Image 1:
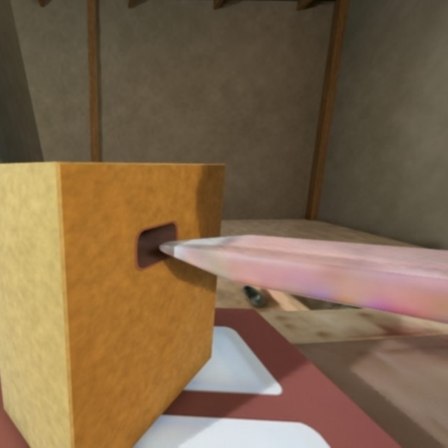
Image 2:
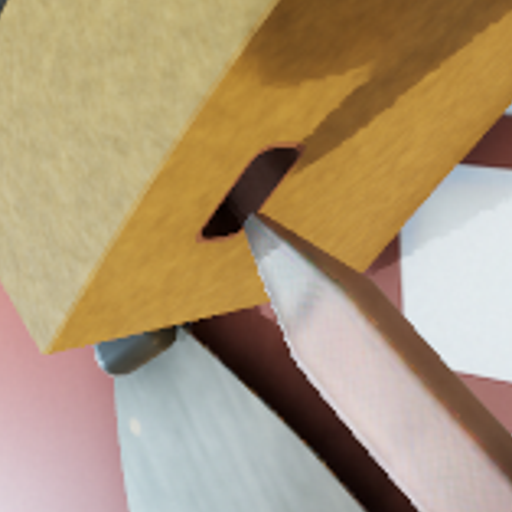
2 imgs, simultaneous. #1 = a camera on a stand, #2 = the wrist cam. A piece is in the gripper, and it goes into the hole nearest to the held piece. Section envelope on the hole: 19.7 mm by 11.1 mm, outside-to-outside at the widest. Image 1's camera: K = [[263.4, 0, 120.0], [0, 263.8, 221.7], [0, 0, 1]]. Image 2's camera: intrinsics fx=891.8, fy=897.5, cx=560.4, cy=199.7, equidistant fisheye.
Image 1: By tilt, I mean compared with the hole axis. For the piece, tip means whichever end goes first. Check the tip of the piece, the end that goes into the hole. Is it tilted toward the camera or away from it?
Toward the camera
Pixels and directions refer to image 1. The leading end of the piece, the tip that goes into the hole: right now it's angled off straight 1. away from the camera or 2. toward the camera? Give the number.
2
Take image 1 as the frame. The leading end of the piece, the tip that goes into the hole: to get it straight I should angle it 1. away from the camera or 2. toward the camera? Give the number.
1
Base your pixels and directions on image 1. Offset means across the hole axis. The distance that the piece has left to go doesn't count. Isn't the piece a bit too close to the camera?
Yes
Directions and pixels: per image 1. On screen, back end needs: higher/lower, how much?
Lower, 5°
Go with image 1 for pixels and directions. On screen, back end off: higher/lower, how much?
Higher, 5°
